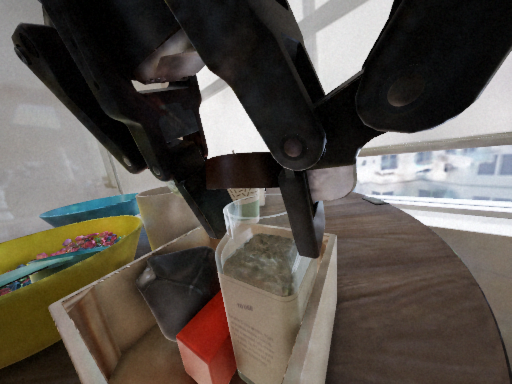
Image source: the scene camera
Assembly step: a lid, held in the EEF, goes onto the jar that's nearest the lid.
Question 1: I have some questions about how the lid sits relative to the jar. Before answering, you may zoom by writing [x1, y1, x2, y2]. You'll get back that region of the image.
[160, 110, 330, 280]
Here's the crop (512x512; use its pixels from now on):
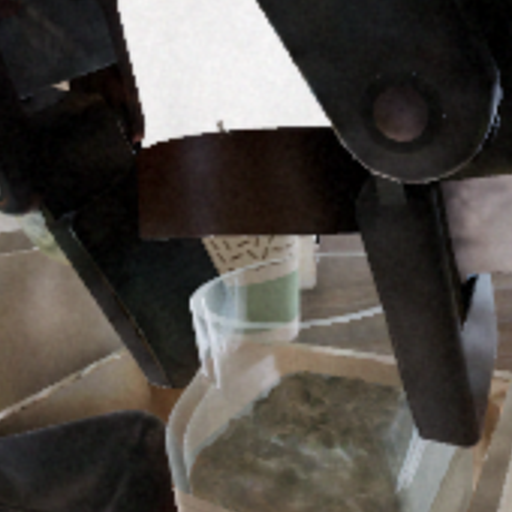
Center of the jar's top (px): (308, 282)
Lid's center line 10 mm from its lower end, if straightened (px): (279, 170)
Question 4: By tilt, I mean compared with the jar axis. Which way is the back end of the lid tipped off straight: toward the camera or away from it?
The back end is tipped away from the camera.
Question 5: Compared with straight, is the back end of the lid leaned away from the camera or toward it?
Away from the camera
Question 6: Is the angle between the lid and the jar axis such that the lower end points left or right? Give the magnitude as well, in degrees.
Left, 6 degrees
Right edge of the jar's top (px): (425, 267)
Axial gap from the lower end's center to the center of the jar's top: 9 mm
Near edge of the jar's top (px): (315, 326)
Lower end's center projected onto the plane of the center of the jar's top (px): (294, 287)
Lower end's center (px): (287, 234)
